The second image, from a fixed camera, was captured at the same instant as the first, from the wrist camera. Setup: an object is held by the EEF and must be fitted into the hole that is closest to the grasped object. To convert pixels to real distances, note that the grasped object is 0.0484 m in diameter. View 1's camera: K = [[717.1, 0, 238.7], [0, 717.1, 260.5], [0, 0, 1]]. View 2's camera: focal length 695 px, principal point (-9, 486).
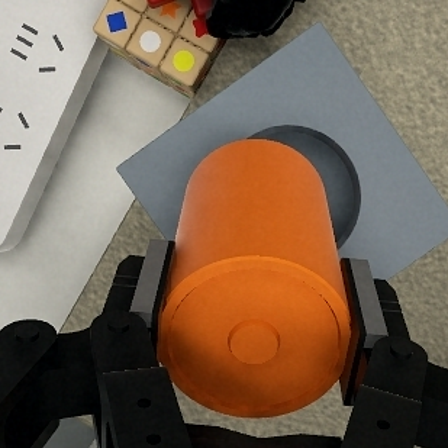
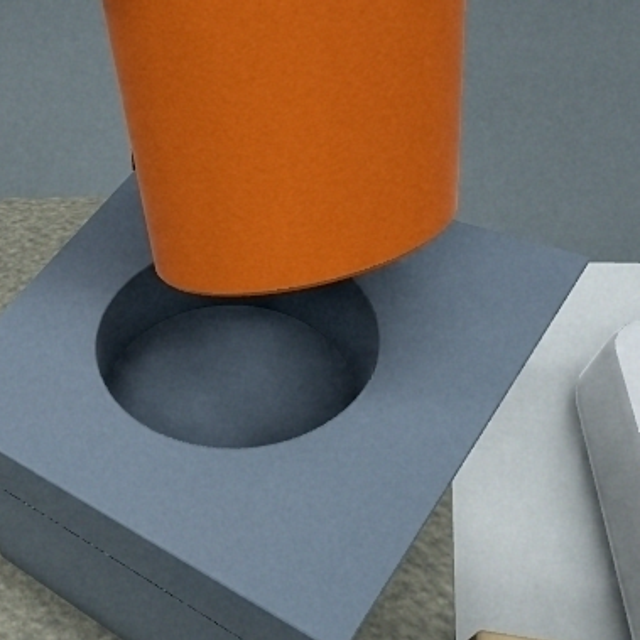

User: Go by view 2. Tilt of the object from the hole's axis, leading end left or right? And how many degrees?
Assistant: Right, 13 degrees

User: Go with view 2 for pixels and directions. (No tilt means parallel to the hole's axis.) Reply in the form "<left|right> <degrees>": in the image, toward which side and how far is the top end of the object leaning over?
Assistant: left 13

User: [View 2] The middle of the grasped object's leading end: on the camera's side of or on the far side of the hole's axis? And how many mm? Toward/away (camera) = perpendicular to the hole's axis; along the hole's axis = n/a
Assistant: Far side, 9 mm

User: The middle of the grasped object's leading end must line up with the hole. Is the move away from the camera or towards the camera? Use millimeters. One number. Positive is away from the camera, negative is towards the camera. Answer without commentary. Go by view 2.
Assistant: -9

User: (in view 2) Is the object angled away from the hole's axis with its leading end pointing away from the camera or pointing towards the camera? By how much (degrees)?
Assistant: Towards, 22 degrees

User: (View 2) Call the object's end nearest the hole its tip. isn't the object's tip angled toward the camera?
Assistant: yes

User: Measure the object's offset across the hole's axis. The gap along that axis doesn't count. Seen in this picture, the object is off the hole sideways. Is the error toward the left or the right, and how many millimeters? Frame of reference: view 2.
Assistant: Toward the right, 9 mm
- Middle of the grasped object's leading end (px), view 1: (255, 205)
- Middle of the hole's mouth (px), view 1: (288, 197)
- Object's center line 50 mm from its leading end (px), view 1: (254, 280)
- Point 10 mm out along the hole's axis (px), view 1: (289, 197)
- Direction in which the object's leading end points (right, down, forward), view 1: [0.02, -0.49, 0.87]
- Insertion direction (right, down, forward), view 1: [0.03, -0.07, 1.00]
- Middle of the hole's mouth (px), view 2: (230, 334)
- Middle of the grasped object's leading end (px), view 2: (293, 236)
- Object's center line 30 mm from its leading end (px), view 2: (277, 46)
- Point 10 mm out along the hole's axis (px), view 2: (233, 298)
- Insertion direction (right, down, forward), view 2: [0.23, 0.49, 0.84]
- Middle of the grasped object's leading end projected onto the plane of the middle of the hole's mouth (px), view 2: (281, 303)
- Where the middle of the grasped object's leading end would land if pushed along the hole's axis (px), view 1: (255, 206)
